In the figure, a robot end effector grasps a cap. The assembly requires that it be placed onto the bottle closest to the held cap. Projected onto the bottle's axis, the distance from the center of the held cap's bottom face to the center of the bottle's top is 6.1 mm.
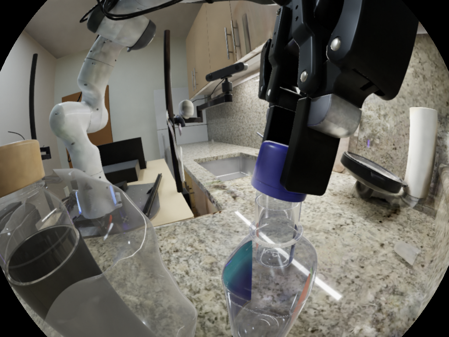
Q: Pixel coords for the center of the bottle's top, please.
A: (277, 200)

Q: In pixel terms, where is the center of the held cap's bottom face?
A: (278, 189)

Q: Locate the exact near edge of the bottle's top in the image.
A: (277, 211)

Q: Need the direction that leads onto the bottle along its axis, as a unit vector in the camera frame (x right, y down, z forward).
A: [0.08, 0.96, 0.25]

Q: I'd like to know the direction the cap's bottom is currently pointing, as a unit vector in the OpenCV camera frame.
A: [-0.22, 0.95, 0.24]

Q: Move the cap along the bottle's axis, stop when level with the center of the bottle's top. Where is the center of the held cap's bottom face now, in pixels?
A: (277, 199)

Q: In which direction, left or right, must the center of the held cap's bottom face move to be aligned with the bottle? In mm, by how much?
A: Right, 0.1 mm

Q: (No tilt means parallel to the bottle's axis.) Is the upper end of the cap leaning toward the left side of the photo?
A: No

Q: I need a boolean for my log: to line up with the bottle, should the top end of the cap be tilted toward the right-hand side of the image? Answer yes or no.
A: no

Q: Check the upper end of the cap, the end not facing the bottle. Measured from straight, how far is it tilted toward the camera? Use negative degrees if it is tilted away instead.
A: -6.1°
